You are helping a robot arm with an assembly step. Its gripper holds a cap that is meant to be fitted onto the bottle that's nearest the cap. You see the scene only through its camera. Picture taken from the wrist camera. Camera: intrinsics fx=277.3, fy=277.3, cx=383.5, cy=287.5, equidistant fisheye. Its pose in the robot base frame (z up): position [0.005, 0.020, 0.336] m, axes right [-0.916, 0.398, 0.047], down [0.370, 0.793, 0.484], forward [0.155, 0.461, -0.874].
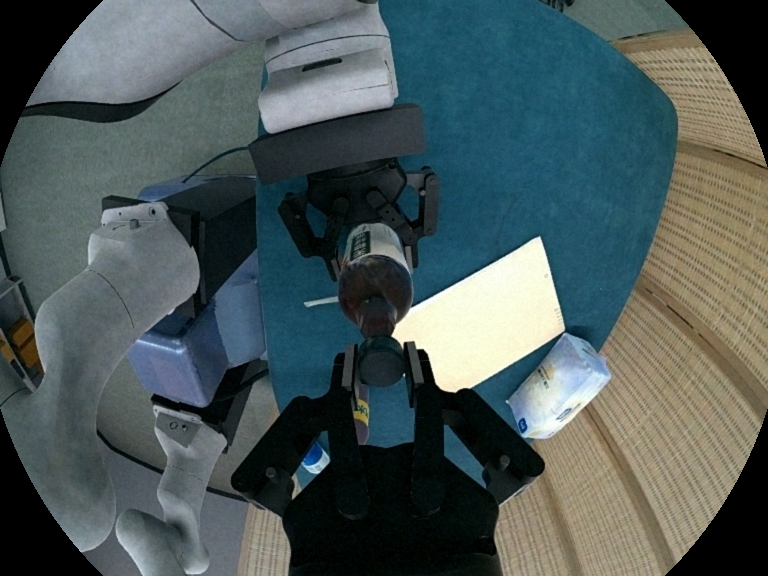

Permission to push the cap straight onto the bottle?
No. Swing the cap's back end 10° farther from the camera, pivoting on its leading end. Shift the cap 1.7 mm left and 8.2 mm closer to the camera. Then guide it straight on.
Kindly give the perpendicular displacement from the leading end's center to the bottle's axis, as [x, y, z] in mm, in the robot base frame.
[-1.4, -8.2, 0.0]
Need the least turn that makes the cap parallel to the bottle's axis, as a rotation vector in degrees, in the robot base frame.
[-9, 4, 0]
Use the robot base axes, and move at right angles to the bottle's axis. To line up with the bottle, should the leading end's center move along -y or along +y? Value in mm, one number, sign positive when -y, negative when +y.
8.2
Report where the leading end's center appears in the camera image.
[380, 353]
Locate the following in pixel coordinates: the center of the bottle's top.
[377, 330]
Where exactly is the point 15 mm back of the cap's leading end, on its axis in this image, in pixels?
[381, 366]
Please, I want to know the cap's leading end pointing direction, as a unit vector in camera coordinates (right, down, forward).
[-0.05, -0.32, 0.95]
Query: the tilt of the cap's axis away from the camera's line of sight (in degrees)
32°
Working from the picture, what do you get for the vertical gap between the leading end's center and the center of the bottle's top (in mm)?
15.3 mm
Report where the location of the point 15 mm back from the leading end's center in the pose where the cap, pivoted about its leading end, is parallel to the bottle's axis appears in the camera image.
[381, 369]
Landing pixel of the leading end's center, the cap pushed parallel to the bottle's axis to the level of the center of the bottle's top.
[379, 339]
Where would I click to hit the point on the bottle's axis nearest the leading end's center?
[377, 344]
